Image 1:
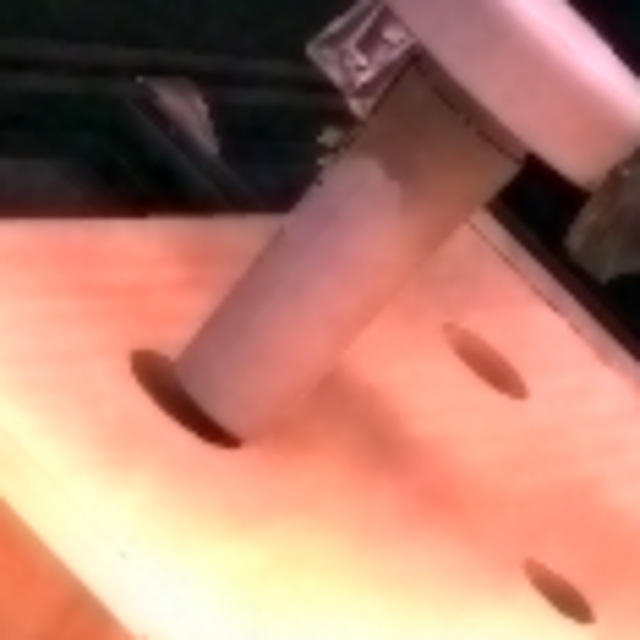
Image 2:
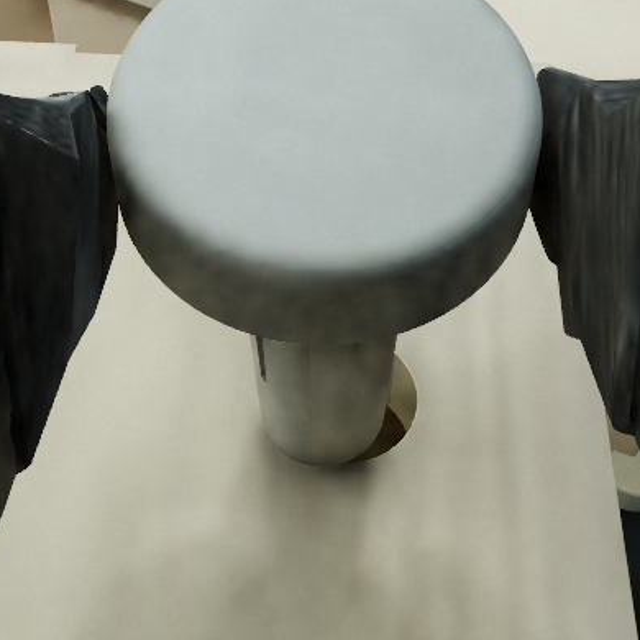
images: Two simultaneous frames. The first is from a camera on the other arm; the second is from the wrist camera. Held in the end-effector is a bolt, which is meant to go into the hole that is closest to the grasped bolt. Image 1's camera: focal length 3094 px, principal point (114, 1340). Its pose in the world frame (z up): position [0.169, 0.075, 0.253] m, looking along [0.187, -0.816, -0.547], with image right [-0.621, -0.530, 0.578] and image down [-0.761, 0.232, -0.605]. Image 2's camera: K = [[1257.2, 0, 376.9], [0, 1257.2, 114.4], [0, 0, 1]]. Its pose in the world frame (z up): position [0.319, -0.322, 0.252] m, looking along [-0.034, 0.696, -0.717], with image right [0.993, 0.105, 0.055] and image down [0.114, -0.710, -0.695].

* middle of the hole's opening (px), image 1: (187, 398)
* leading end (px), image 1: (216, 405)
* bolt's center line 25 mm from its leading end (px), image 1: (359, 235)
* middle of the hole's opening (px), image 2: (344, 396)
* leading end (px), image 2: (322, 408)
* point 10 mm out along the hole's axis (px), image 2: (348, 346)
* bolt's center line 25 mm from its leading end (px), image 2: (324, 292)
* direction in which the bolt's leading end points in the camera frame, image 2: [-0.04, 0.62, 0.78]
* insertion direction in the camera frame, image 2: [-0.06, 0.69, 0.72]
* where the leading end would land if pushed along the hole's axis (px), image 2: (322, 414)
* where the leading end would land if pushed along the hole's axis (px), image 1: (210, 412)
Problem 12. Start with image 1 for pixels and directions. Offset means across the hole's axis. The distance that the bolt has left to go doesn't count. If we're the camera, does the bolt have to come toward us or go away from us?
toward us
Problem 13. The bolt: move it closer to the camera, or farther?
Closer
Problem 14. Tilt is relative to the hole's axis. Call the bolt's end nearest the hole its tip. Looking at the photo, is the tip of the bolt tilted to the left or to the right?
To the left.
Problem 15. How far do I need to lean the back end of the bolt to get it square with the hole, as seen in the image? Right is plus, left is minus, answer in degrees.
-3°
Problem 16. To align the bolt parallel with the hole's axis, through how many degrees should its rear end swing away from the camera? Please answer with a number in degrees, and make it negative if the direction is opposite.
-5
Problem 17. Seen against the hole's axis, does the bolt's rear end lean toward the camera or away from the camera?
away
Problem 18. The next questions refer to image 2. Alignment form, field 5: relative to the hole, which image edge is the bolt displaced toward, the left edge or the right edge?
Left edge
